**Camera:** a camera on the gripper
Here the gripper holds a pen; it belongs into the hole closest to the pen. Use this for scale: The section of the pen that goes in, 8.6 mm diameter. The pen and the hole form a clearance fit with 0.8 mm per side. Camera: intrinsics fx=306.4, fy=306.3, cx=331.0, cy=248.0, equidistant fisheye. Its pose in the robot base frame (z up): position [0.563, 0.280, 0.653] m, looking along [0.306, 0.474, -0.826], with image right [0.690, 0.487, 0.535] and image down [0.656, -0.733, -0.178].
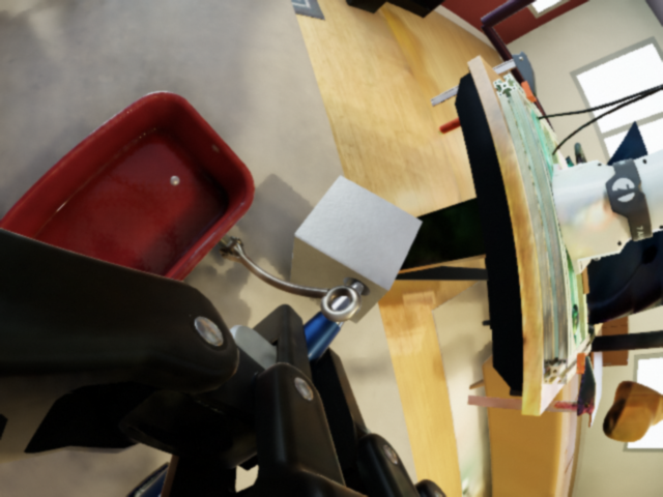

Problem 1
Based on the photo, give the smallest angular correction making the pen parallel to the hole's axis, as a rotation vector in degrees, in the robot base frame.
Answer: [-8, 0, 7]

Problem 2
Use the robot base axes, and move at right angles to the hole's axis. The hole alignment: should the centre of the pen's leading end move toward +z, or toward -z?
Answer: -z

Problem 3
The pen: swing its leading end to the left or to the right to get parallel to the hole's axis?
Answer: left

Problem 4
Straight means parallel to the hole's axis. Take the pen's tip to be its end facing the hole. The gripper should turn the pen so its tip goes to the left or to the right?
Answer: So the tip goes to the left.

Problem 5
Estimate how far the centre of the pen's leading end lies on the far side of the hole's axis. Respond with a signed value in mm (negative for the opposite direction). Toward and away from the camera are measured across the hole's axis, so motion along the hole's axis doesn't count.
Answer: -7.8

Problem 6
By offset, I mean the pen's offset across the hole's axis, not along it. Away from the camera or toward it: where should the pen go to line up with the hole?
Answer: Away from it
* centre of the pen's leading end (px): (360, 284)
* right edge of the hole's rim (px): (369, 294)
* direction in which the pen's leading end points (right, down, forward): [0.63, -0.67, 0.39]
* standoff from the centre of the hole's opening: 2.4 mm
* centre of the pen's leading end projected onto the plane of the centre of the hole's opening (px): (363, 278)
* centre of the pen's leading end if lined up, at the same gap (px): (353, 292)
